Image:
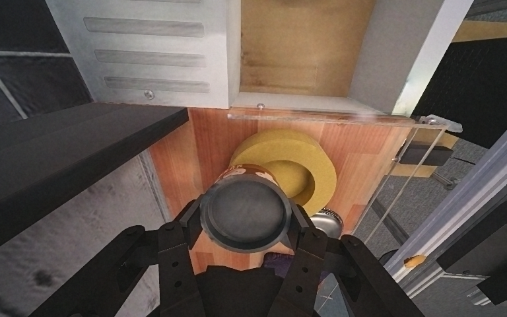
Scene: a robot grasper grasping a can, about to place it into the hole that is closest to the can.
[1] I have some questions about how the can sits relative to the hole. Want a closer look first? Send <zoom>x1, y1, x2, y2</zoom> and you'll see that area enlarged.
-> <zoom>110, 57, 370, 317</zoom>
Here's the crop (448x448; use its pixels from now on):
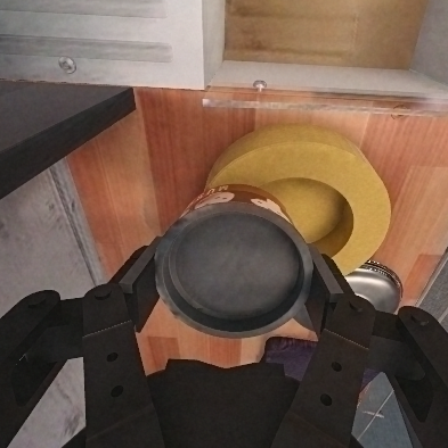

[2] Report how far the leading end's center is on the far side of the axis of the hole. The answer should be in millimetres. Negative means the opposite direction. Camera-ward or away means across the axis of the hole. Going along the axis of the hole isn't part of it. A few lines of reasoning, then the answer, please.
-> Leading end at (236, 238), hole at (292, 228)
Gap along the axis ≈ 9.1 mm
Pushed straight in, it lands at (237, 226)
Its miss has a component of 2.1 px nearer to the camera
Scale that way ≈ 1.38 px/mm
Offset = 2.1 / 1.38 = 1.5 mm
Answer: -1.5

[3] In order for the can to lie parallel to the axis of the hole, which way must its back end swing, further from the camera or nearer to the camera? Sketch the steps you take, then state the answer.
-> Leading end at (236, 238)
30 mm back along its center line: (232, 275)
If it were straight, that would be at (231, 287)
The difference has a component of 11.1 px nearer to the camera
At about 1.56 px/mm, that's 11.1 / 1.56 = 7.1 mm
Its back end leans asin(7.1 / 30) = 14° that way, so its leading end points further from the camera
Answer: Further
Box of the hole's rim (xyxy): [232, 177, 353, 269]
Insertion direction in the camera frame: [0.04, -0.52, 0.86]
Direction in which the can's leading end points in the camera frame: [0.02, -0.30, 0.95]
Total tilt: 14°
